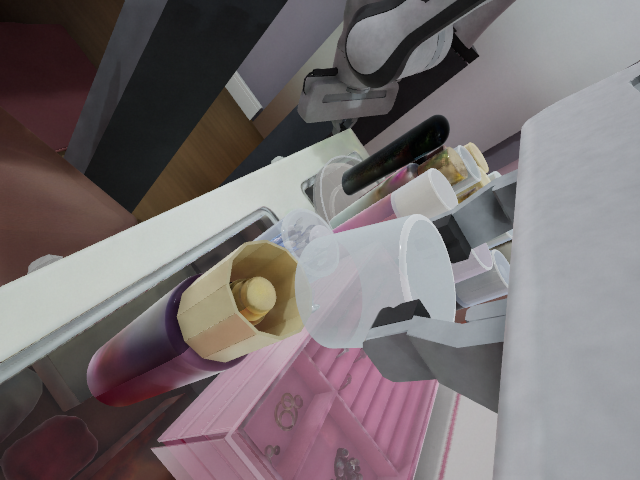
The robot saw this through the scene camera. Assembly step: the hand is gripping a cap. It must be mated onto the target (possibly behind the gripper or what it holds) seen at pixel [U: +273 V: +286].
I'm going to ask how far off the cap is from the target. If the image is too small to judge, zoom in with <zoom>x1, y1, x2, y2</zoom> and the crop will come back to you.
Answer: <zoom>150, 110, 520, 480</zoom>
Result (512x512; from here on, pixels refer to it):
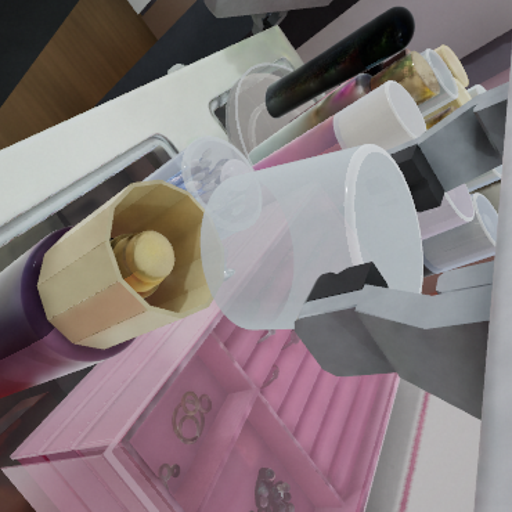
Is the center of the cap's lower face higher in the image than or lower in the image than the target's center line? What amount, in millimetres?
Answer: Lower, 12.9 mm
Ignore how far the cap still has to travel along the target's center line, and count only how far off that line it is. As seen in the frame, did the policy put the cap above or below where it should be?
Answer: Below
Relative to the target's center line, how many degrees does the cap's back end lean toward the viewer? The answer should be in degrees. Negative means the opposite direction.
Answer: -2
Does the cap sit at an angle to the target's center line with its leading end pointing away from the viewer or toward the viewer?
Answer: Toward
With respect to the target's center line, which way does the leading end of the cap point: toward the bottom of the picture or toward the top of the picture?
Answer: Up
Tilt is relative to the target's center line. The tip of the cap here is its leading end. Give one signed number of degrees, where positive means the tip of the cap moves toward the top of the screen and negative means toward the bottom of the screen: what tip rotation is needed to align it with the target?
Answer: -14
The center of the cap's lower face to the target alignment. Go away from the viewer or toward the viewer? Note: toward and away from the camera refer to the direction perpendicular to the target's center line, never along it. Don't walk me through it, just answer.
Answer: Toward
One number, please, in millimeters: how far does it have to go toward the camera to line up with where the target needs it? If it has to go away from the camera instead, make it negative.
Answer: +22.5 mm
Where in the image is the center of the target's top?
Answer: (170, 244)
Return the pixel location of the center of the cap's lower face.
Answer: (251, 250)
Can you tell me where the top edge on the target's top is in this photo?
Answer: (139, 180)
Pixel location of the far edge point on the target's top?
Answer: (215, 224)
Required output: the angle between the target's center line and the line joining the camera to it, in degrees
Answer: 42 degrees
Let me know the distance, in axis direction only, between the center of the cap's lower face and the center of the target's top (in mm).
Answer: 8.2 mm
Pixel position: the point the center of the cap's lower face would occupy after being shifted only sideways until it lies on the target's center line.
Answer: (187, 235)
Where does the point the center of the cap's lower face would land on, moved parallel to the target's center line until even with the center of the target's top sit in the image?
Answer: (234, 258)
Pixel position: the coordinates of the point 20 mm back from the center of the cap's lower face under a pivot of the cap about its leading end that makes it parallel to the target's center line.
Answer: (298, 228)
